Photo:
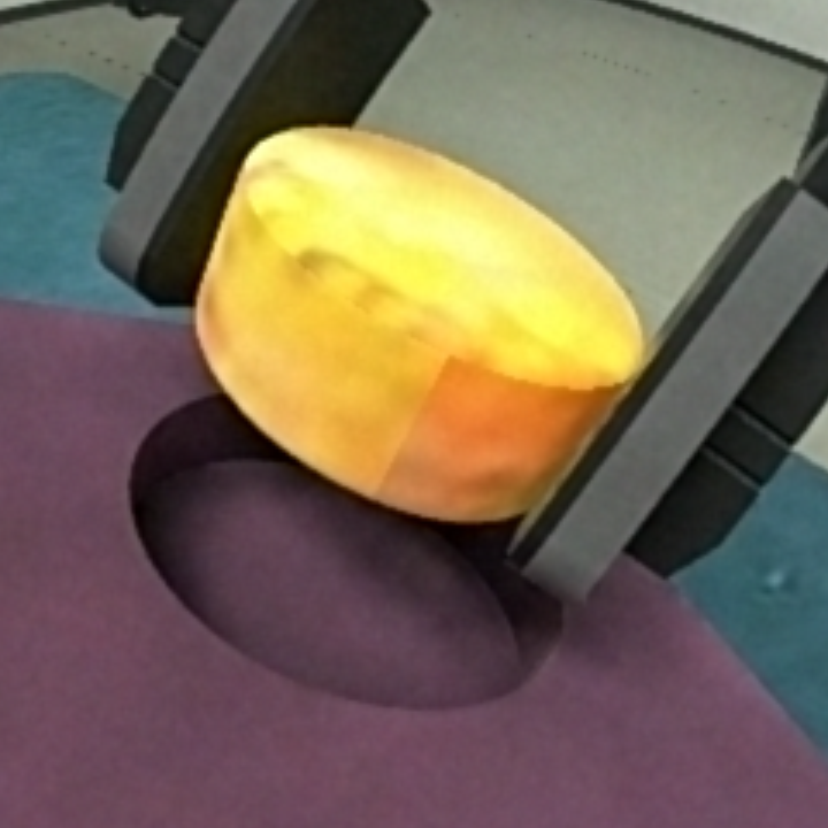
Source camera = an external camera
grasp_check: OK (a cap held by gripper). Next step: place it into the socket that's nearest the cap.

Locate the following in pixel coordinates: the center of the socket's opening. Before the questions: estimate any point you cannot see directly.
(357, 523)
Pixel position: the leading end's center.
(389, 374)
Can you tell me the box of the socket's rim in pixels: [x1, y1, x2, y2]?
[128, 389, 563, 710]
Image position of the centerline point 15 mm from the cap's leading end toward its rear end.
(458, 245)
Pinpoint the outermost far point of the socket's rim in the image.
(398, 423)
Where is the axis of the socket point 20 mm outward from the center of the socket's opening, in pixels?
(440, 345)
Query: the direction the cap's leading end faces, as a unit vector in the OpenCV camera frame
[-0.51, 0.71, 0.49]
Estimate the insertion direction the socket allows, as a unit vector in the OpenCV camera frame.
[-0.47, 0.80, 0.38]
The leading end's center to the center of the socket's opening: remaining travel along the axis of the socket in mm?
12.4 mm
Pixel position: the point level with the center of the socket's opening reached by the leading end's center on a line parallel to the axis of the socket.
(344, 476)
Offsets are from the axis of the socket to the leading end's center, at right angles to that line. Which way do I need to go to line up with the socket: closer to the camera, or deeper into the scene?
Closer to the camera.
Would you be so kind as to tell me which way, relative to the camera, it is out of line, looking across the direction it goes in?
Away from the camera
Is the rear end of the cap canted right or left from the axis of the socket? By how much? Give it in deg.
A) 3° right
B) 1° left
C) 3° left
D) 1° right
A
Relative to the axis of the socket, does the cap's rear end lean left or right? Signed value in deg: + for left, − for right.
-3
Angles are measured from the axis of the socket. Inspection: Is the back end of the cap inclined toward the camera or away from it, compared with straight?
The back end is inclined 8° toward the camera.
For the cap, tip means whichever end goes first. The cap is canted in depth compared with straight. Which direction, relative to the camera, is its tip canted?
Away from the camera
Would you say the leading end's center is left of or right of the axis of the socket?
Left
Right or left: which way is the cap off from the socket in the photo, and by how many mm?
Left, 3.1 mm
